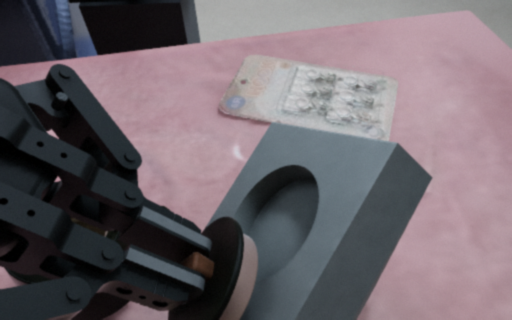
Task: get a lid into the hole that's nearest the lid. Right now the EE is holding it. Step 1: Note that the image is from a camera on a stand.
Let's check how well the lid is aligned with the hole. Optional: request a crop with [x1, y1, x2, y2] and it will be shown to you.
[170, 40, 450, 320]
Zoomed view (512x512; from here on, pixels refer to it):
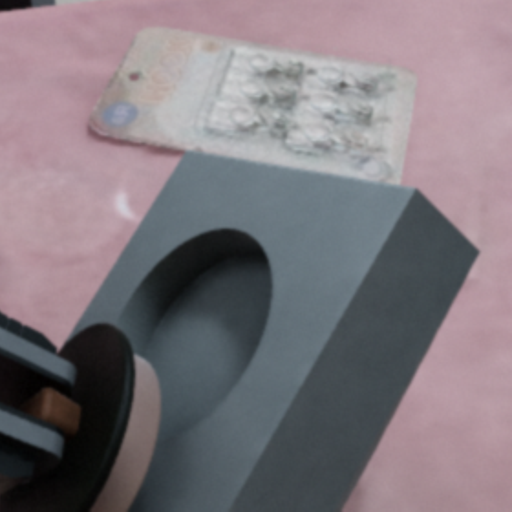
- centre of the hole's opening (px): (180, 328)
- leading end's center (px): (102, 450)
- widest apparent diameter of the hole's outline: 235 px
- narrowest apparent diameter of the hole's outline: 136 px
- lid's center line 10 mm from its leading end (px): (70, 437)
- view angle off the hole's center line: 55.2 deg
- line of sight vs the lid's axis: 63.0 deg
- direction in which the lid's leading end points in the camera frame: [0.80, 0.46, 0.39]
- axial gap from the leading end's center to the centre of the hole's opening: 7.0 mm
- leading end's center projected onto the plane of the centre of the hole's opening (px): (122, 460)
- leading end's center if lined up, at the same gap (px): (162, 317)
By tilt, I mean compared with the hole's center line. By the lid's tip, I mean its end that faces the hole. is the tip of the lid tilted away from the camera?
no
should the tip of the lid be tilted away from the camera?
yes
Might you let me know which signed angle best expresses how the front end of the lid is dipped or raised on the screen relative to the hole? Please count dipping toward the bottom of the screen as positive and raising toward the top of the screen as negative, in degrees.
-4.2°
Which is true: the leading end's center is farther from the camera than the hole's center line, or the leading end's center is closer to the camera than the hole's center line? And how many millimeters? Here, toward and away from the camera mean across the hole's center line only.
5.5 mm closer
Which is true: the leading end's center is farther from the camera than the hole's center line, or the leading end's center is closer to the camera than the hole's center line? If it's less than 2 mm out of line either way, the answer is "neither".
closer
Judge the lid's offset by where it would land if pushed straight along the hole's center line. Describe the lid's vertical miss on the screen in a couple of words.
Too far down
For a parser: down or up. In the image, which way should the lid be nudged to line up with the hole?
up
